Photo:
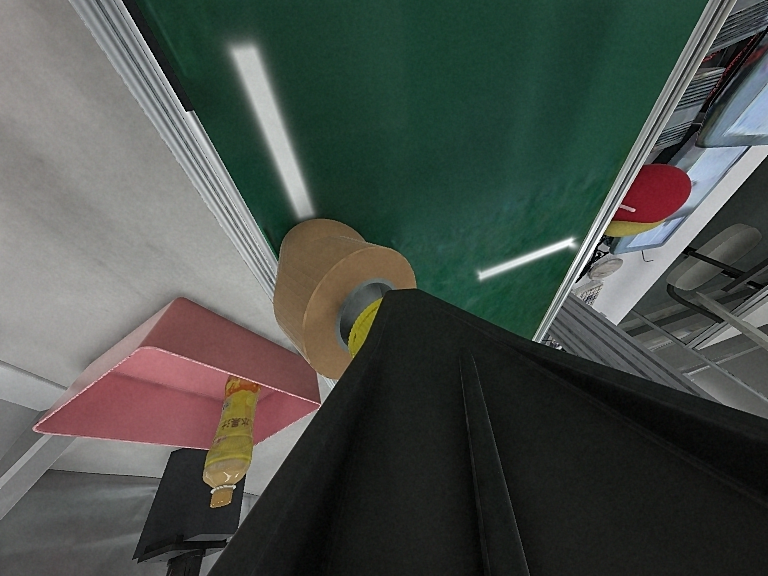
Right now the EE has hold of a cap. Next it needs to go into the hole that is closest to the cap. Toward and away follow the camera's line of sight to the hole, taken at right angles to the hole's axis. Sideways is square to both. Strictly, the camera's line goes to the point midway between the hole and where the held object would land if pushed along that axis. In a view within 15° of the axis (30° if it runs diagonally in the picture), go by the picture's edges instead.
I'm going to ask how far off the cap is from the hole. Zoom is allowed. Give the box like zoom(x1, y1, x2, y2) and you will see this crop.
zoom(290, 200, 470, 380)
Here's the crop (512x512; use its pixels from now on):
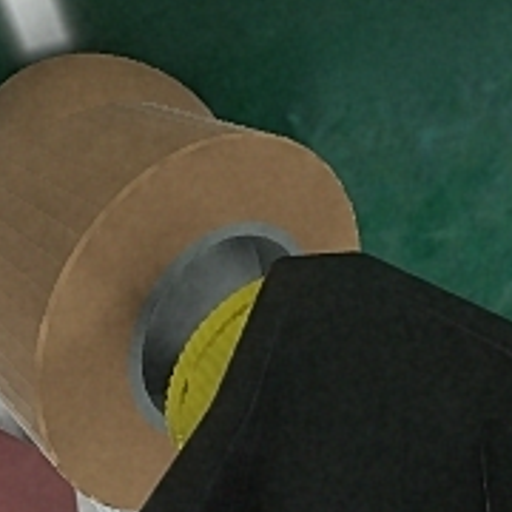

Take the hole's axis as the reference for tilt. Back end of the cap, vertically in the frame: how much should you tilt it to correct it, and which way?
7°, up

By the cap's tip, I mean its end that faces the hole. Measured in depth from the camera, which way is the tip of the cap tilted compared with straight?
Away from the camera

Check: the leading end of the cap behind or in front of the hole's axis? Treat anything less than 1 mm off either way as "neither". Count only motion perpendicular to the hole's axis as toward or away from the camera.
in front

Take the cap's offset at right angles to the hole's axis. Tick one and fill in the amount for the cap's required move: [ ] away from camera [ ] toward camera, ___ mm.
Away from camera, 8.0 mm

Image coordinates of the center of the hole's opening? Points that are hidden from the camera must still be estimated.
(230,332)

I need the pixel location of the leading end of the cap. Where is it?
(268,374)

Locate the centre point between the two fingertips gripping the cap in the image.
(341,349)

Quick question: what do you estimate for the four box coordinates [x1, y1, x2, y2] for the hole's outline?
[141, 234, 303, 426]

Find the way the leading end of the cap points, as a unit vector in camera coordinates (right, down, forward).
[-0.56, -0.37, 0.74]

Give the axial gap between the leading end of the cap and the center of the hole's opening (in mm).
17.6 mm

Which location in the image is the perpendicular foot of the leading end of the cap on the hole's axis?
(305,379)

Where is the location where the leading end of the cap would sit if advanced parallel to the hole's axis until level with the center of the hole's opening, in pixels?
(194,326)
